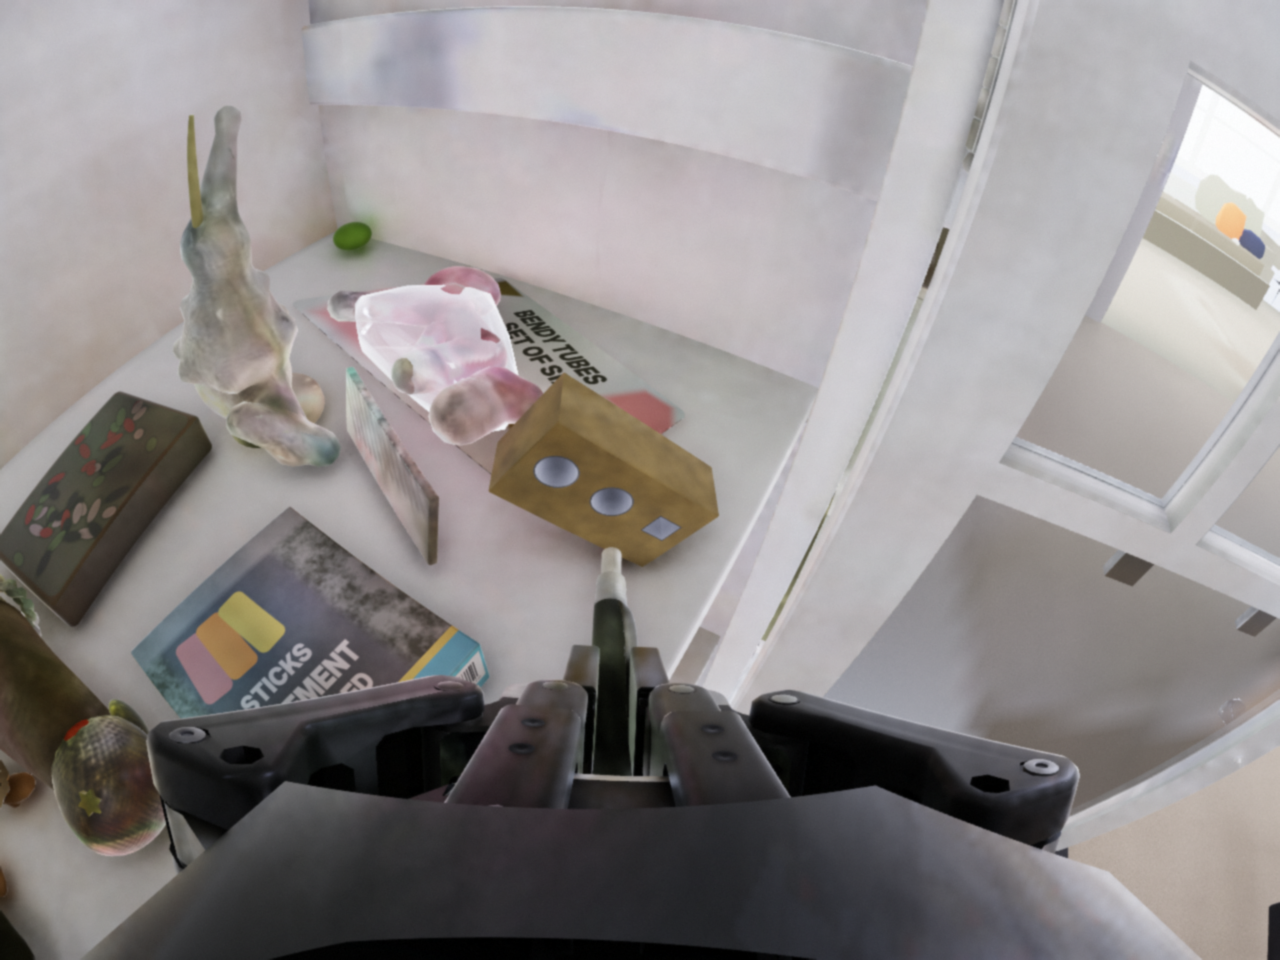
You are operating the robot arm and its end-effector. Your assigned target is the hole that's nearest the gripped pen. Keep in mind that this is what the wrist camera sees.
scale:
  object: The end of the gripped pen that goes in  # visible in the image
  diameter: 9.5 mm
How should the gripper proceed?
Tilt the gripped pen's back end 8 degrees to the far side, pivoting on its leading end. Then push it straight in.
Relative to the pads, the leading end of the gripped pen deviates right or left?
Left
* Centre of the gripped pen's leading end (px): (611,553)
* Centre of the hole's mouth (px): (611,502)
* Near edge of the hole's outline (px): (611,488)
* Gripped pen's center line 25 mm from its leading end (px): (611,616)
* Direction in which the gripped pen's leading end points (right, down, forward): [-0.03, -0.64, 0.77]
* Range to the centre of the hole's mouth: 20.0 cm
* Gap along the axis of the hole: 20.8 mm
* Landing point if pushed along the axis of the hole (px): (611,502)
